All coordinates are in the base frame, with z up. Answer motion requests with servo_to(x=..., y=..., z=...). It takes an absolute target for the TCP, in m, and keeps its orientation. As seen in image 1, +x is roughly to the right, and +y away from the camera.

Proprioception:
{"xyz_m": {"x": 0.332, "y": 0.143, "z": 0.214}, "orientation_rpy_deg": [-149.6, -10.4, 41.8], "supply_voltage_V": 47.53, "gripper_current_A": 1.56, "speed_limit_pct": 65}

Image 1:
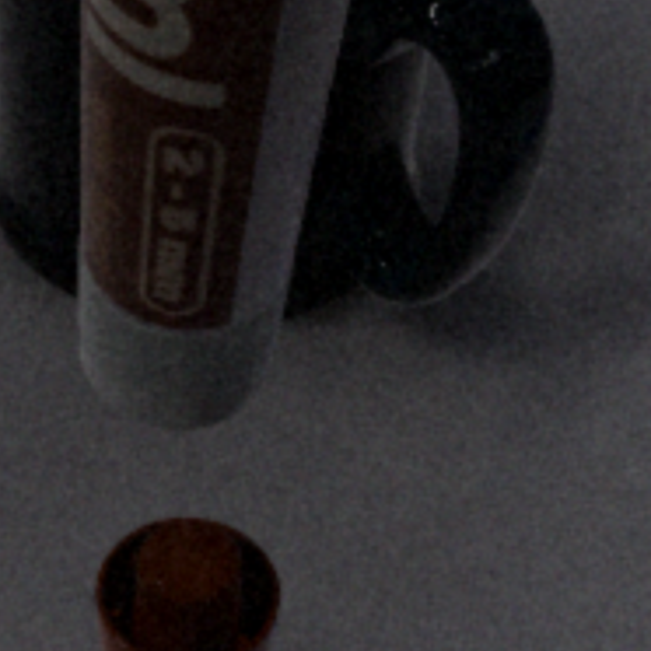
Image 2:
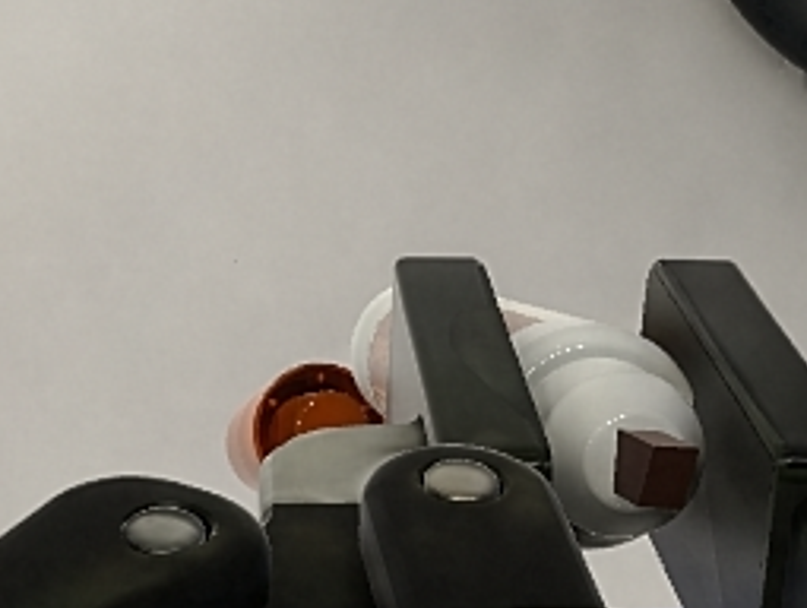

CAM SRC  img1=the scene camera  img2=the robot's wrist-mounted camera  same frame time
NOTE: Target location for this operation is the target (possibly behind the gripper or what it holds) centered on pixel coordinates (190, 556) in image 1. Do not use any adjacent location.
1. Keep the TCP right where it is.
servo_to(x=0.332, y=0.143, z=0.214)
